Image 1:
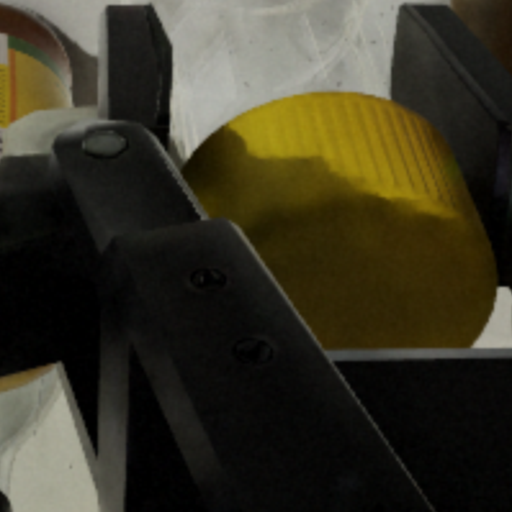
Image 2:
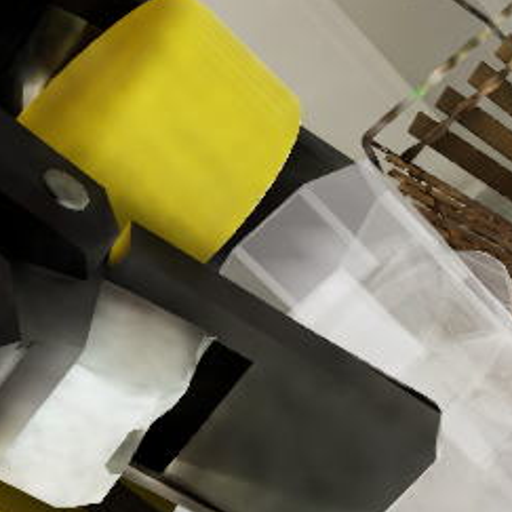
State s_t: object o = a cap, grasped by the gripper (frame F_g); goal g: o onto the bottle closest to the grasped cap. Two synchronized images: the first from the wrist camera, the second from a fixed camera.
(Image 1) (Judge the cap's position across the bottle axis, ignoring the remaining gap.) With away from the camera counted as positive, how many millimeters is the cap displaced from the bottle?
-4 mm
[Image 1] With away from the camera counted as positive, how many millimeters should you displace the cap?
4 mm
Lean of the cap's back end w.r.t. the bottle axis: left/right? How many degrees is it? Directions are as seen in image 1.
0 deg
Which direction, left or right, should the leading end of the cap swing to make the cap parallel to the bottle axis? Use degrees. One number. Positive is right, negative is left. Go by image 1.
0
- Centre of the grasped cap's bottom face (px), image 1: (313, 202)
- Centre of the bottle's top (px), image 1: (296, 164)
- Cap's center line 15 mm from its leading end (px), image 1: (341, 302)
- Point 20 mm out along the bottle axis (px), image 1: (330, 286)
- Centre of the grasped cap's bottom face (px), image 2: (180, 214)
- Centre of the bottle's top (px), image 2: (283, 258)
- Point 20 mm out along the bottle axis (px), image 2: (153, 129)
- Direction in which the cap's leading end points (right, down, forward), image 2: [0.66, 0.65, 0.37]
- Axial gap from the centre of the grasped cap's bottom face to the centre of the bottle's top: 11 mm
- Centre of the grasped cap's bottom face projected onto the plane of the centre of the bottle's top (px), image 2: (251, 284)
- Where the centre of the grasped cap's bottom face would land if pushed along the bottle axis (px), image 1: (295, 138)
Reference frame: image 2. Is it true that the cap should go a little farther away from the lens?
No
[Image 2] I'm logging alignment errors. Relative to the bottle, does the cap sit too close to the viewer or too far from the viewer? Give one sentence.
It sits too far from the viewer.
